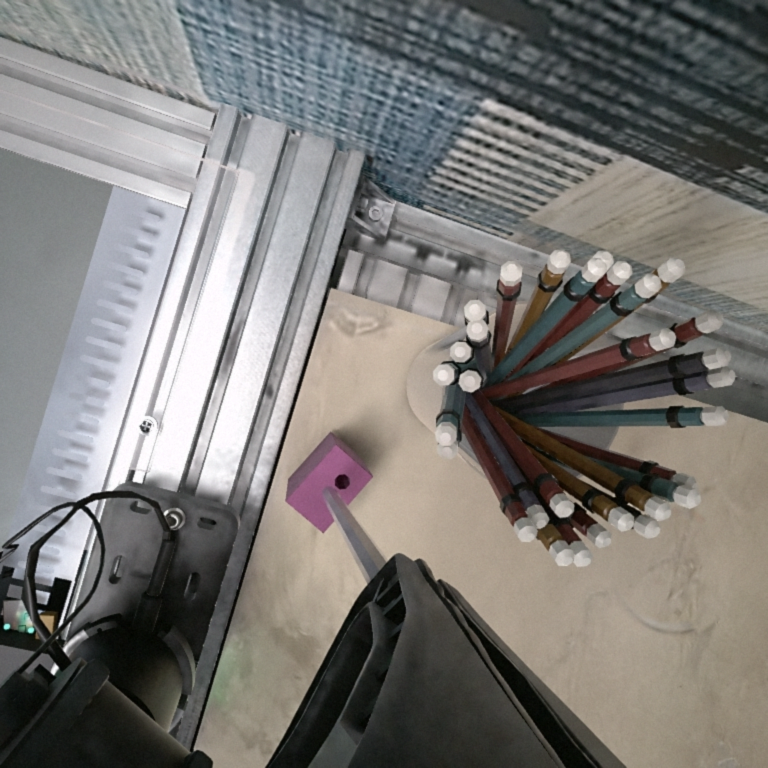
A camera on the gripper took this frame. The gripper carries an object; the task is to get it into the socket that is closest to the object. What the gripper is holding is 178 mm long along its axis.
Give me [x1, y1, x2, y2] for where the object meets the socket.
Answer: [290, 440, 390, 540]
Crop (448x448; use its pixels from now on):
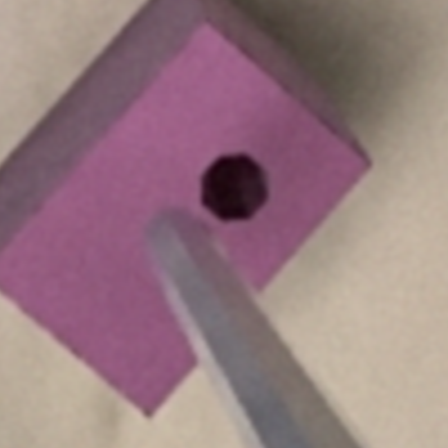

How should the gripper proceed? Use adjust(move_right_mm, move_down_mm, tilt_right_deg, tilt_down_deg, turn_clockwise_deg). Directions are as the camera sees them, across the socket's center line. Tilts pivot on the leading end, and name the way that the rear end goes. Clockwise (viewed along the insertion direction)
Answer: adjust(7.7, -1.2, -2, 5, 0)

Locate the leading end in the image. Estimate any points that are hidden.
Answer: (174, 238)

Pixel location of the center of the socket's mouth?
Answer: (234, 187)

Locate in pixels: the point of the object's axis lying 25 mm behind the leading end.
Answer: (197, 274)

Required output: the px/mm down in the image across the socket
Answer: 8.7

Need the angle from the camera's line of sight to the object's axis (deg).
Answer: 9.5

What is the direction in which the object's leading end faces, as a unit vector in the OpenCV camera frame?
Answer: [-0.19, 0.05, 0.98]

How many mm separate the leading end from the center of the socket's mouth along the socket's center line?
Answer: Unclear when looking along the axis: about 0 to 30 mm. A side view would help.

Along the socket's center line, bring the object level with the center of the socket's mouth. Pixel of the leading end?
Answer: (166, 199)
